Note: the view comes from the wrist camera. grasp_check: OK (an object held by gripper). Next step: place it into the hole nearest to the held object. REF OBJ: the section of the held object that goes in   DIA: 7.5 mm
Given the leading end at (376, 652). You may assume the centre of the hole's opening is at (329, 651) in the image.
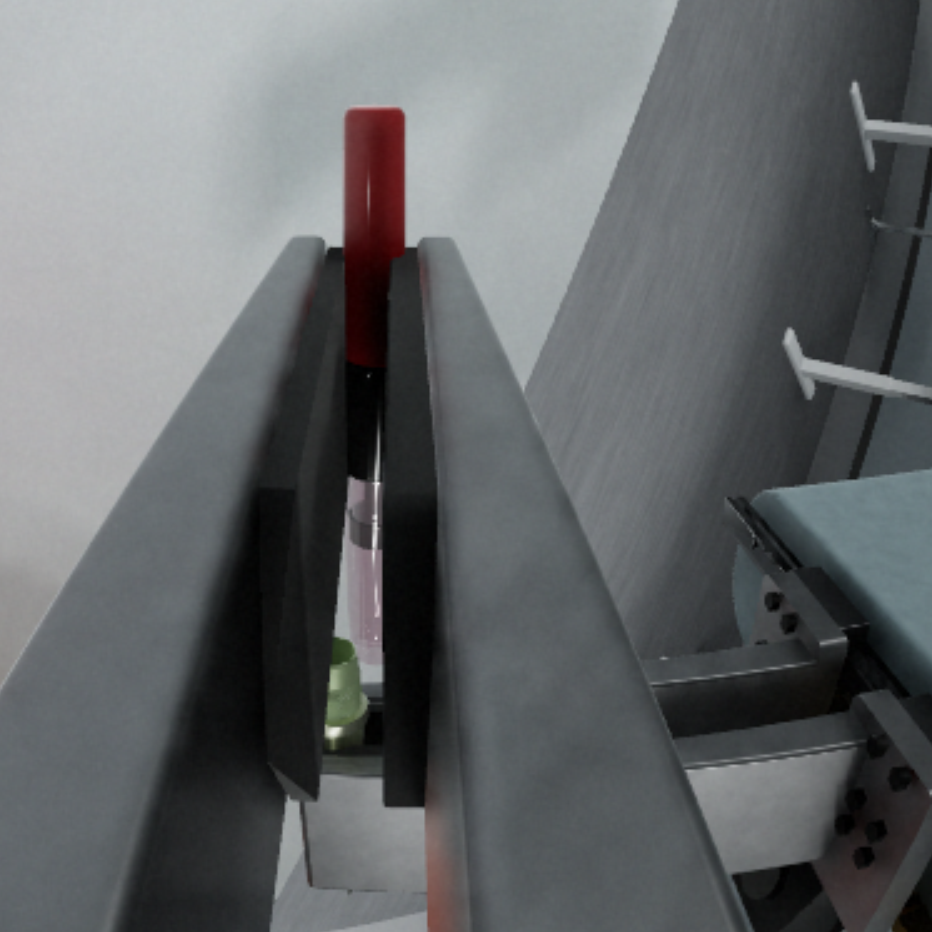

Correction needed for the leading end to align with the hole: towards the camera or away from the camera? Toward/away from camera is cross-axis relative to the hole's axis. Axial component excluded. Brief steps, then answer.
Leading end at (376, 652), hole at (329, 651)
Gap along the axis ≈ 5.8 mm
Pushed straight in, it lands at (376, 684)
Its miss has a component of 33.9 px towards the camera
Scale that way ≈ 4.16 px/mm
Offset = 33.9 / 4.16 = 8.1 mm
So: Away
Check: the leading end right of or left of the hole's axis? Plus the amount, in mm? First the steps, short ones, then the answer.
Leading end at (376, 652), hole at (329, 651)
Gap along the axis ≈ 5.8 mm
Pushed straight in, it lands at (376, 684)
Its miss has a component of 45.6 px right
Scale that way ≈ 7.01 px/mm
Offset = 45.6 / 7.01 = 6.5 mm
So: Right, 6.5 mm
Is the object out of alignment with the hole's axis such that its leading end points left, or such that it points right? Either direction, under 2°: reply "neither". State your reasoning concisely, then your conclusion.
Leading end at (376, 652)
50 mm back along its center line: (374, 301)
If it were straight, that would be at (376, 290)
The difference has a component of 3.7 px left
At about 8.96 px/mm, that's 3.7 / 8.96 = 0.4 mm
Its rear end leans asin(0.4 / 50) = 0° that way
So: neither
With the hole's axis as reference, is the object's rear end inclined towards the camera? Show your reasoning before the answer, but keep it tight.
If it were straight, the object would be seen about 53° from end-on
It's seen about 48° from end-on
Its rear end leans 53 - 48 = 5° towards the camera, so its leading end points away from the camera
So: Yes
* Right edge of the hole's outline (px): (354, 651)
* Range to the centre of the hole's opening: 12.7 cm
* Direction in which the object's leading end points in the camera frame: [0.00, 0.95, 0.31]
